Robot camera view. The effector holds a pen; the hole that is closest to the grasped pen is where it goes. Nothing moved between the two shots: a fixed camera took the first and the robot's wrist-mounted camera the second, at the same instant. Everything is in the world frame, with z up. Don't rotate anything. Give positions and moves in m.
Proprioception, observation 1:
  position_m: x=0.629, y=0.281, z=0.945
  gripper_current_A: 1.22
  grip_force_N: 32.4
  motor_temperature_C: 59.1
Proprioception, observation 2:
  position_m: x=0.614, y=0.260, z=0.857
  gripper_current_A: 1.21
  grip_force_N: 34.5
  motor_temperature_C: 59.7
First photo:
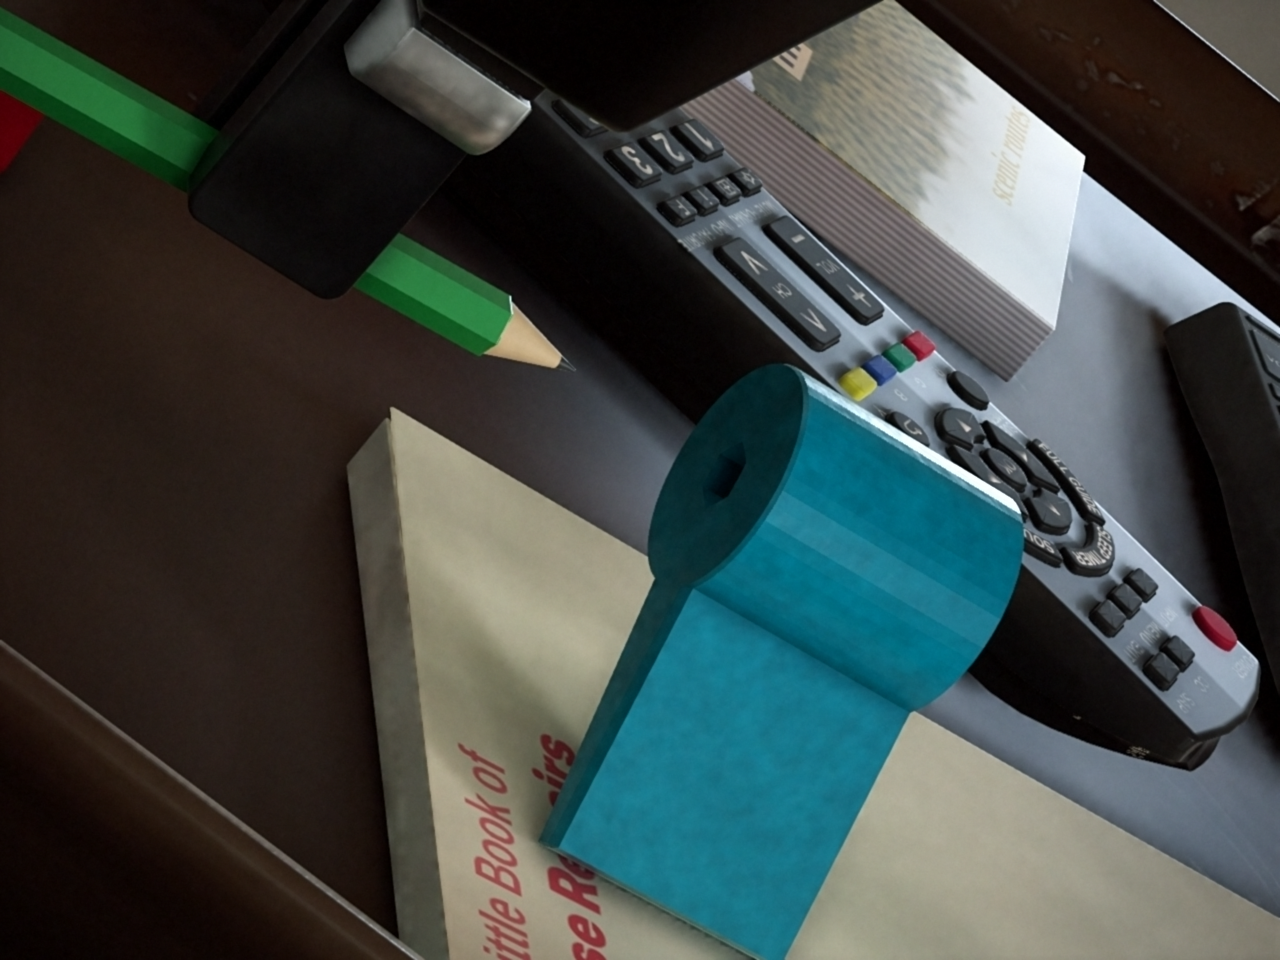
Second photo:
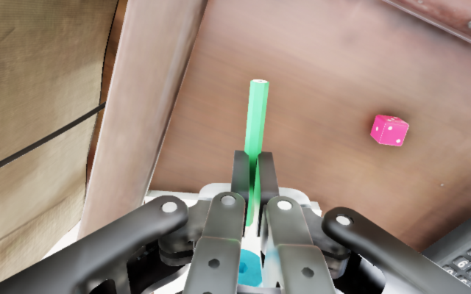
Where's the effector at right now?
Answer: x=0.614, y=0.260, z=0.857
